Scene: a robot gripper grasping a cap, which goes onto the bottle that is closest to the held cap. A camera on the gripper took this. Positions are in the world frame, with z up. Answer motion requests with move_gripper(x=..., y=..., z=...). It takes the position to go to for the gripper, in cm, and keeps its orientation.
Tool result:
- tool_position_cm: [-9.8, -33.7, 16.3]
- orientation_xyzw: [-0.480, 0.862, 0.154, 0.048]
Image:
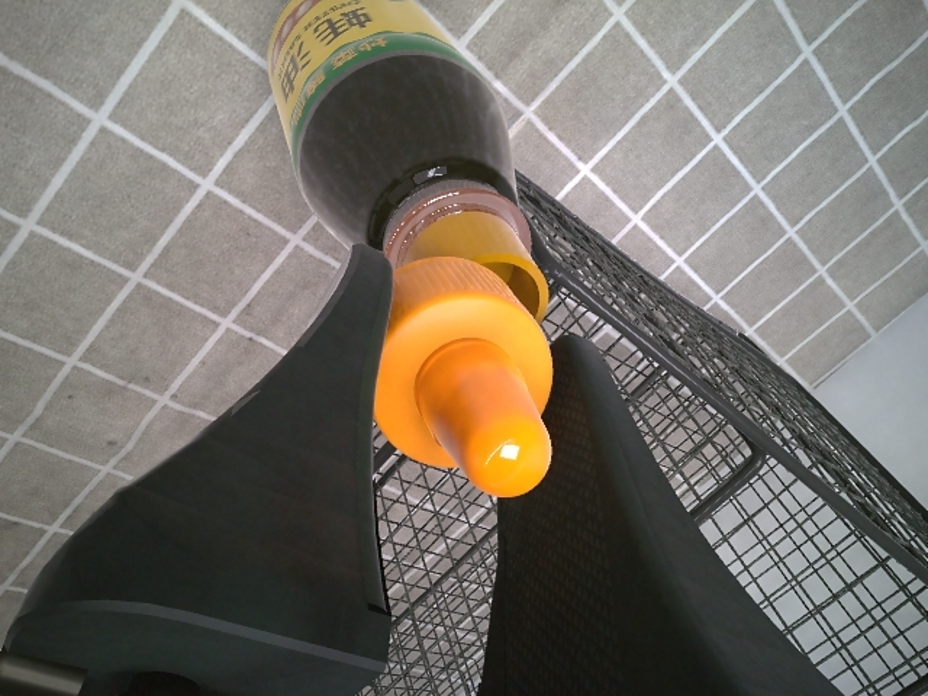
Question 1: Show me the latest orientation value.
[-0.480, 0.862, 0.154, 0.048]
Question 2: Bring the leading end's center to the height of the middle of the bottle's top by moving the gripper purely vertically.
move_gripper(x=-9.8, y=-33.7, z=15.7)
